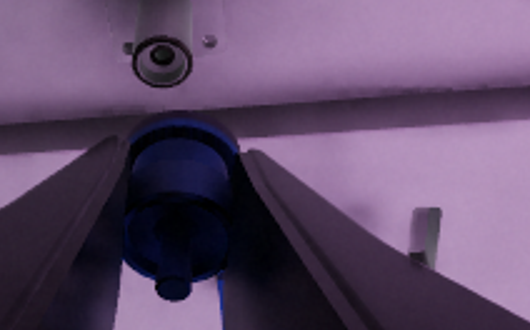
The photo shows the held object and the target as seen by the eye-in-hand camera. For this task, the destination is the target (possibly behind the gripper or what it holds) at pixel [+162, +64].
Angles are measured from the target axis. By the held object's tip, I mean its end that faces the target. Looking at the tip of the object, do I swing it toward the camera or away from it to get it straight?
Toward

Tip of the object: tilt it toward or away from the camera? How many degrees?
Toward, 2°

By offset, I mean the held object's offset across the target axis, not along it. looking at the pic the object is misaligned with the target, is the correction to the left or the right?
to the left

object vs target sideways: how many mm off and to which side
3 mm, right

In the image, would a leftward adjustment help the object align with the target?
Yes

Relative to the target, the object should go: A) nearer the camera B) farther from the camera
A
